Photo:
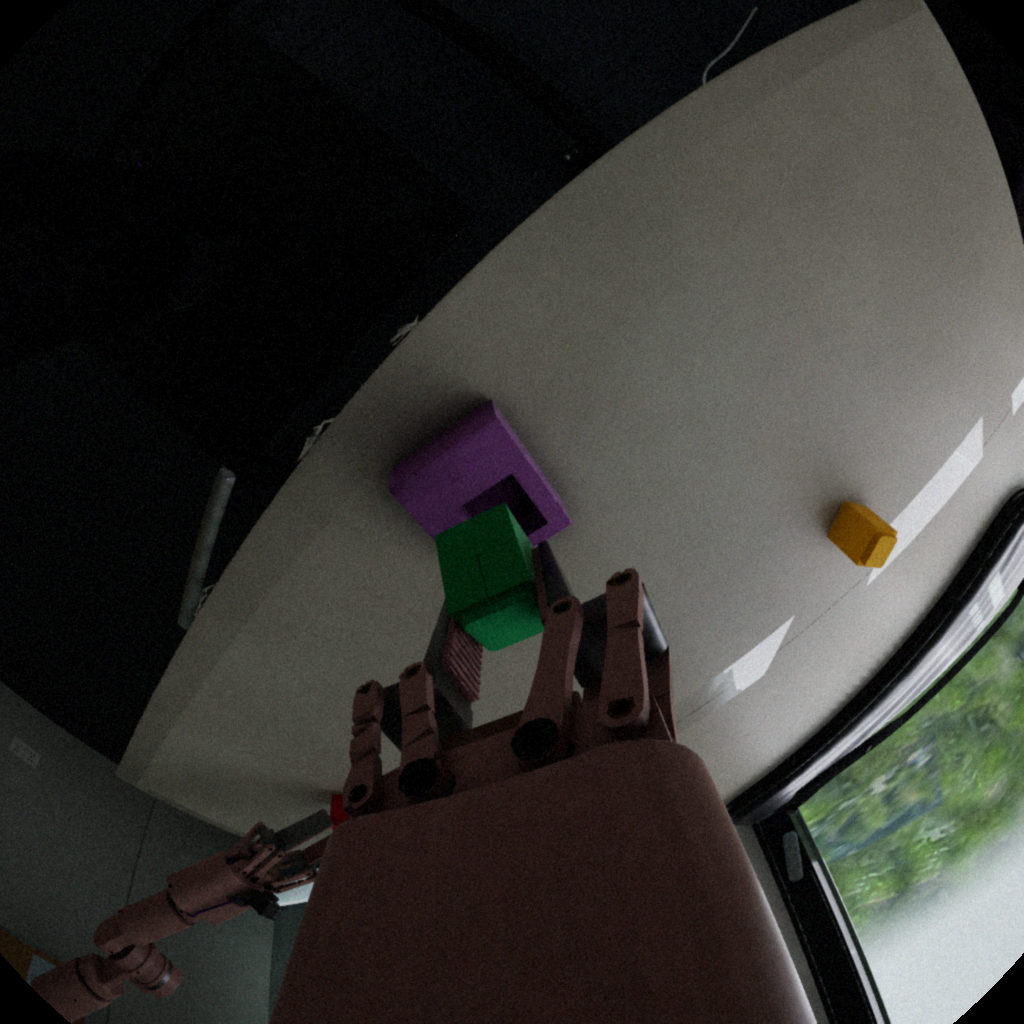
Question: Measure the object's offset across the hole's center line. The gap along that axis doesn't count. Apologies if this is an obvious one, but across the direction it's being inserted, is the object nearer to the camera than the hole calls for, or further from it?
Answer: nearer
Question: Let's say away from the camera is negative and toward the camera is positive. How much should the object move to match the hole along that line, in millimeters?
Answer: -8.1 mm
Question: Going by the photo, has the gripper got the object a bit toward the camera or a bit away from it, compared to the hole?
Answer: A bit toward the camera, 8.1 mm.
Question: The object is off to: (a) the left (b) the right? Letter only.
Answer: a
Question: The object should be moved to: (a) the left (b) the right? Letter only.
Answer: b
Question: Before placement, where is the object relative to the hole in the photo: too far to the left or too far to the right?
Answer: It's too far to the left.
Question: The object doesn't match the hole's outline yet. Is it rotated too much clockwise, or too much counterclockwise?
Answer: It's rotated too much clockwise.
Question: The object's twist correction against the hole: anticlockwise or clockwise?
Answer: The twist correction is anticlockwise.
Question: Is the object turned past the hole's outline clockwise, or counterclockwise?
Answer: clockwise
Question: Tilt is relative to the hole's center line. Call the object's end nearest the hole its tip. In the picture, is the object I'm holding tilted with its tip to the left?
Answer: Yes
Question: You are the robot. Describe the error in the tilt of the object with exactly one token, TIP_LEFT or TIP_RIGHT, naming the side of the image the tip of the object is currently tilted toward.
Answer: TIP_LEFT
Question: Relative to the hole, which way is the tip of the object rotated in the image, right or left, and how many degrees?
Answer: Left, 5 degrees
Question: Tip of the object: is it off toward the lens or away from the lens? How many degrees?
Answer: Toward the lens, 15°
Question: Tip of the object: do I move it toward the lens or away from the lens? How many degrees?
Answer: Away from the lens, 15°
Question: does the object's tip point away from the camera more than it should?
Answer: no
